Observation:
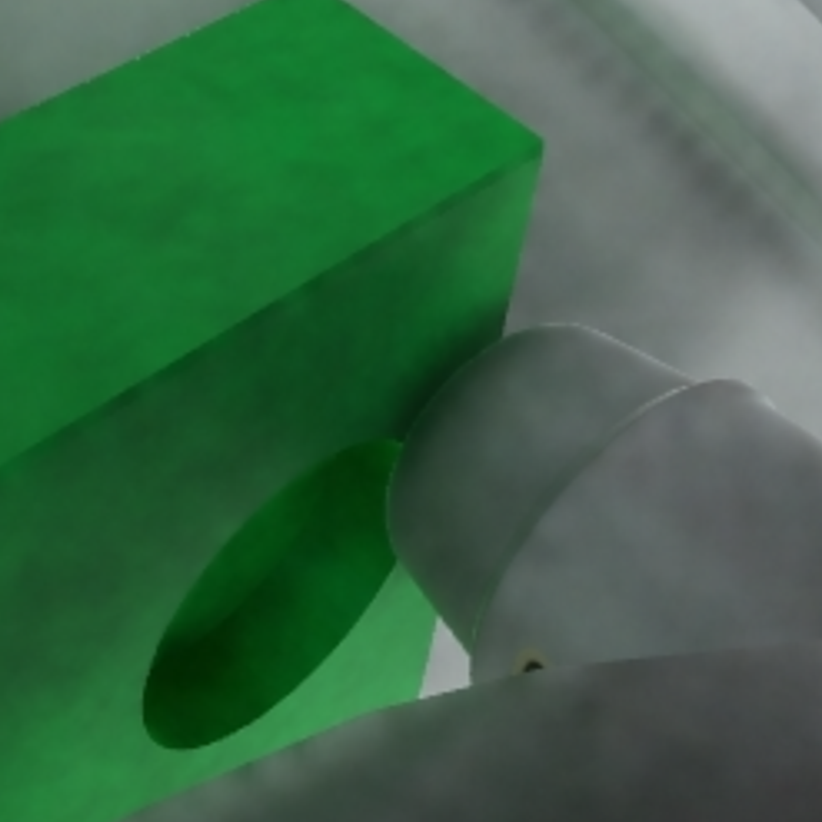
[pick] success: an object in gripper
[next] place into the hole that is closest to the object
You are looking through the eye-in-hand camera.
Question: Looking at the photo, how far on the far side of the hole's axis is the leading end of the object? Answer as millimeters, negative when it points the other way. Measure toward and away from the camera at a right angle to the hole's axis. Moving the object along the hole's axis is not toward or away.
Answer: 3.2

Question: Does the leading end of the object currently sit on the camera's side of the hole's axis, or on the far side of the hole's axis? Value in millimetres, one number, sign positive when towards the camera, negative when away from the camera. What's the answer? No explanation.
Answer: -3.2

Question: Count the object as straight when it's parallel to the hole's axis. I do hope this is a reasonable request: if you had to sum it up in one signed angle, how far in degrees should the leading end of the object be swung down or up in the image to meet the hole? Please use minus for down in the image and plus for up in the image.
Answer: -2°

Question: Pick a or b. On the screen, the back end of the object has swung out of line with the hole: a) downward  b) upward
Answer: a

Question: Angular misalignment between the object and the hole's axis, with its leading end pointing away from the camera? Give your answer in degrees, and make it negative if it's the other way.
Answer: 5

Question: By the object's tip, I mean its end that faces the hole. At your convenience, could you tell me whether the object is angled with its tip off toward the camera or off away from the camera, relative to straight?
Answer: Away

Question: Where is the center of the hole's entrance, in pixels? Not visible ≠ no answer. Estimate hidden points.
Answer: x=288, y=597

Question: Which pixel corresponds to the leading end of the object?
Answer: x=475, y=427

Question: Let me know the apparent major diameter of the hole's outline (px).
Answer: 388

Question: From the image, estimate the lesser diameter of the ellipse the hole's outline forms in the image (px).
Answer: 151

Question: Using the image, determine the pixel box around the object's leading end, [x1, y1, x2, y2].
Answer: [375, 316, 568, 533]

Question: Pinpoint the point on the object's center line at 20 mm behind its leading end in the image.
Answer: x=622, y=550

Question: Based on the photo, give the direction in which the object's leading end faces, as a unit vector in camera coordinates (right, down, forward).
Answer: [-0.72, -0.58, 0.39]

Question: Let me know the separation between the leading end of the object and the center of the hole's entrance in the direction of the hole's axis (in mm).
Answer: 2.6

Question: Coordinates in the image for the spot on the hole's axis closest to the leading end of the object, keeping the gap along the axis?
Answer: x=308, y=613

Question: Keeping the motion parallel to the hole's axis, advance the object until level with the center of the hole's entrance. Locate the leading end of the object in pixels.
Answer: x=455, y=412

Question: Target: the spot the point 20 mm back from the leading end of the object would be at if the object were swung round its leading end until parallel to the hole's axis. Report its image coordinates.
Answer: x=633, y=548
